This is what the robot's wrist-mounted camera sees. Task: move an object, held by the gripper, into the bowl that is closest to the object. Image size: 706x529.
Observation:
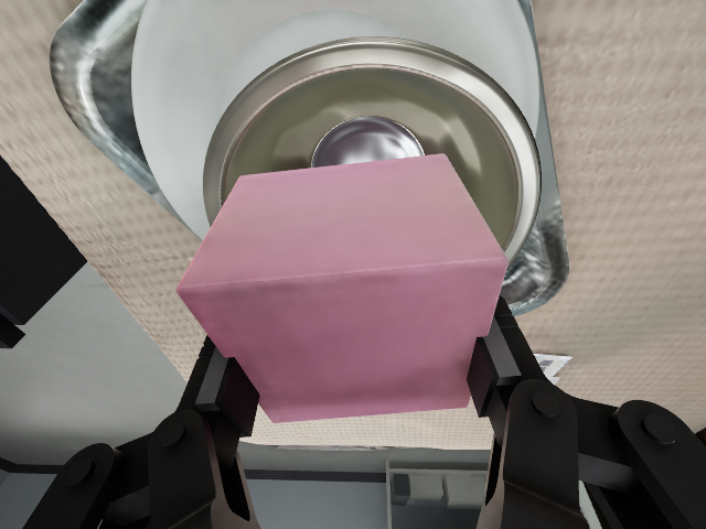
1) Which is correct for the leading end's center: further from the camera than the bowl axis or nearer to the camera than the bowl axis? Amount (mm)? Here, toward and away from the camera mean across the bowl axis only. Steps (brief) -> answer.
Leading end at (353, 243), bowl at (367, 234)
Gap along the axis ≈ 5.6 mm
Pushed straight in, it lands at (353, 235)
Its miss has a component of 2.0 px further from the camera
Scale that way ≈ 1.87 px/mm
Offset = 2.0 / 1.87 = 1.1 mm
So: 1.1 mm further

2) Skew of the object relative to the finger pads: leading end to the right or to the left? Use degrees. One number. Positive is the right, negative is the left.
+1

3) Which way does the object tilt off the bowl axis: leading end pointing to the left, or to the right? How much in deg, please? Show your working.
Leading end at (353, 243)
50 mm back along its center line: (356, 346)
If it were straight, that would be at (346, 347)
The difference has a component of 9.3 px to the right
At about 3.35 px/mm, that's 9.3 / 3.35 = 2.8 mm
Its tail end leans asin(2.8 / 50) = 3° that way, so its leading end points to the left
So: 3 degrees left

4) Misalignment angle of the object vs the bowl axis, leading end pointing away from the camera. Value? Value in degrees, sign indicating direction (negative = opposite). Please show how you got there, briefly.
If it were straight, the object would be seen about 38° from end-on
It's seen about 38° from end-on
Its tail end leans 38 - 38 = 0°
So: 0
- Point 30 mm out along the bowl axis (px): (367, 284)
